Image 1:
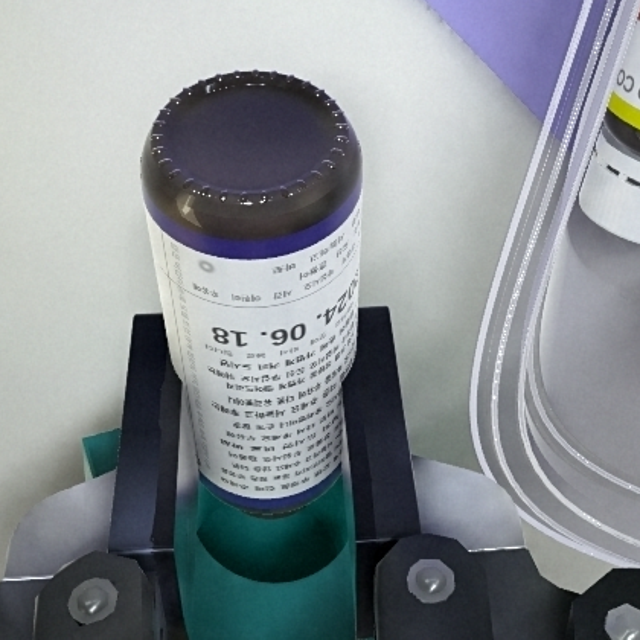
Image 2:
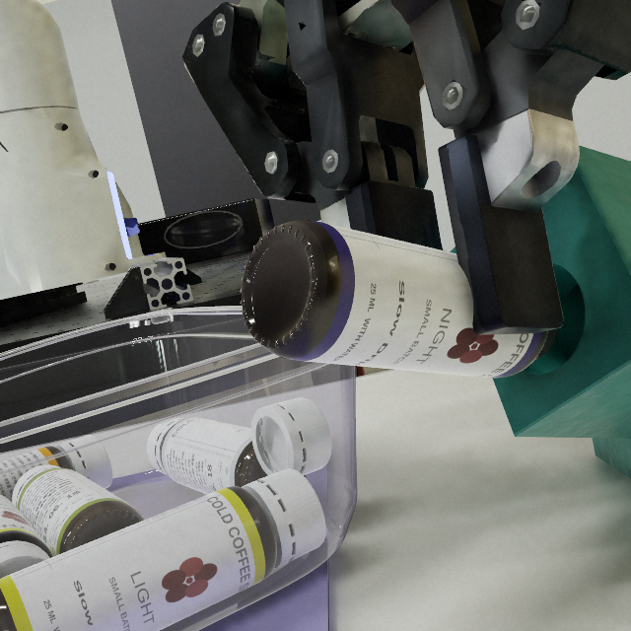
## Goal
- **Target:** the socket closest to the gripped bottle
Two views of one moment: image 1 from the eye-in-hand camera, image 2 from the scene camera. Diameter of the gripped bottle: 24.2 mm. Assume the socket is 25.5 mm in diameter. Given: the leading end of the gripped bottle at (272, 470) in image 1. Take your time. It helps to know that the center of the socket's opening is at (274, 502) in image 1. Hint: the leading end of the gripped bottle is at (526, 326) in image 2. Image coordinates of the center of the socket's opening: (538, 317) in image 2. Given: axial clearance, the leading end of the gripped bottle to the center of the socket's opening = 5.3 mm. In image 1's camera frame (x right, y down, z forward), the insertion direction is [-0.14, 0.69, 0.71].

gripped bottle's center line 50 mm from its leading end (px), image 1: (258, 255)
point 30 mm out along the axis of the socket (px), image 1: (292, 395)
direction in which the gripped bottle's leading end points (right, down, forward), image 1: [-0.02, 0.69, 0.72]
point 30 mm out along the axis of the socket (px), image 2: (439, 305)
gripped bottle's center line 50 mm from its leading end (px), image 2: (362, 299)
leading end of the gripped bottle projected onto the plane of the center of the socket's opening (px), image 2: (542, 328)
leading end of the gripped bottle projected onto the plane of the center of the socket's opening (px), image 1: (269, 487)
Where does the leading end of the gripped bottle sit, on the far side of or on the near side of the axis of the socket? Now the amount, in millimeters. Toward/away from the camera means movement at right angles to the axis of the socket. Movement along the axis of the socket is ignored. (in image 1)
far side, 2.4 mm
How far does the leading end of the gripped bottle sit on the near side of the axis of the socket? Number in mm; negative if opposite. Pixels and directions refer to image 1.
-2.4
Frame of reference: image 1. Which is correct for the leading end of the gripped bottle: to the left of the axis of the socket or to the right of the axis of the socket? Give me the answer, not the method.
left
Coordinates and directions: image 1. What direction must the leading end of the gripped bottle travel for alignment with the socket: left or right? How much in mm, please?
right, 1.1 mm
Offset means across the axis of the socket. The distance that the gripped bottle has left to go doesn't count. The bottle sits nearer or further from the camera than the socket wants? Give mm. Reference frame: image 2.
Nearer, 1.4 mm.
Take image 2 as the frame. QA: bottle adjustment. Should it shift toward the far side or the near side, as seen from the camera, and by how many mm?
Far side, 1.4 mm
